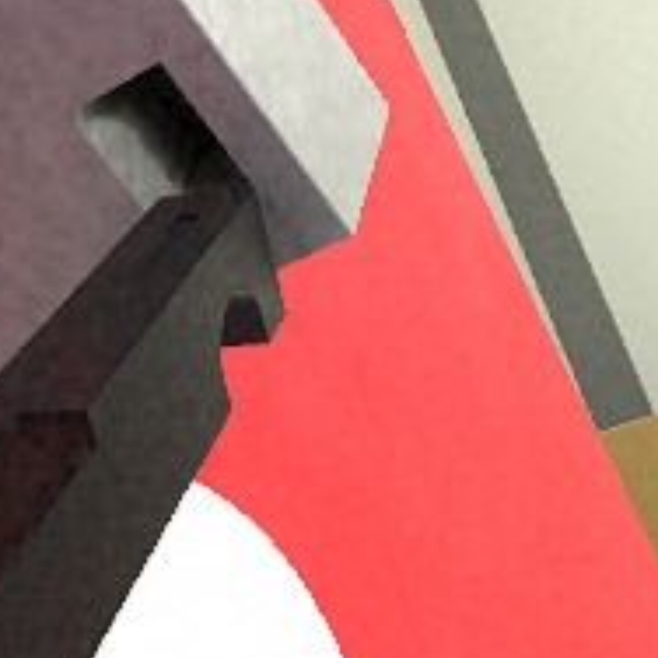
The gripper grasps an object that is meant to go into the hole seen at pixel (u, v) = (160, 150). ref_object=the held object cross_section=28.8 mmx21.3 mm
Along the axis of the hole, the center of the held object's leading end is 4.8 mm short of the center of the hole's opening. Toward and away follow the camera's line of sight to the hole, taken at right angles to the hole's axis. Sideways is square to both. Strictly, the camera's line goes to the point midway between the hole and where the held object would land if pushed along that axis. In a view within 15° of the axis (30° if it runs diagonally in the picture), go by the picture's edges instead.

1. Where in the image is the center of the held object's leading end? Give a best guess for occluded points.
(223, 255)
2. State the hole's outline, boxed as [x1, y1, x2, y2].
[67, 61, 253, 232]
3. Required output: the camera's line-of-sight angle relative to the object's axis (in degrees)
34°
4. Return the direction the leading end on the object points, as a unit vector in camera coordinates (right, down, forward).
[0.28, -0.34, 0.90]
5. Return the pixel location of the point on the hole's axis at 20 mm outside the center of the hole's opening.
(128, 203)
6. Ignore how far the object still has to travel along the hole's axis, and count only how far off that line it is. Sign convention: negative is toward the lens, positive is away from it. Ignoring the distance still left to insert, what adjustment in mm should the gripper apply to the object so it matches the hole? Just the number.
-13.0
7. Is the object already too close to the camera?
No
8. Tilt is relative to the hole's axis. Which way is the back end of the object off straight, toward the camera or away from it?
Toward the camera, by 5°.
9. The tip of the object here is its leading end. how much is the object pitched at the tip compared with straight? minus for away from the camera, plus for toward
-5°
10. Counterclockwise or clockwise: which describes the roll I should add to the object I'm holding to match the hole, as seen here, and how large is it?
Counterclockwise, 19°.
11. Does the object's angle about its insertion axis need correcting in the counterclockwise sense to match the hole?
Yes.
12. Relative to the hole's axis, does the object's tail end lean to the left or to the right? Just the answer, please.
left
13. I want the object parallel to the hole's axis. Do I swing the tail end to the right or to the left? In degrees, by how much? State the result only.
right, 7°
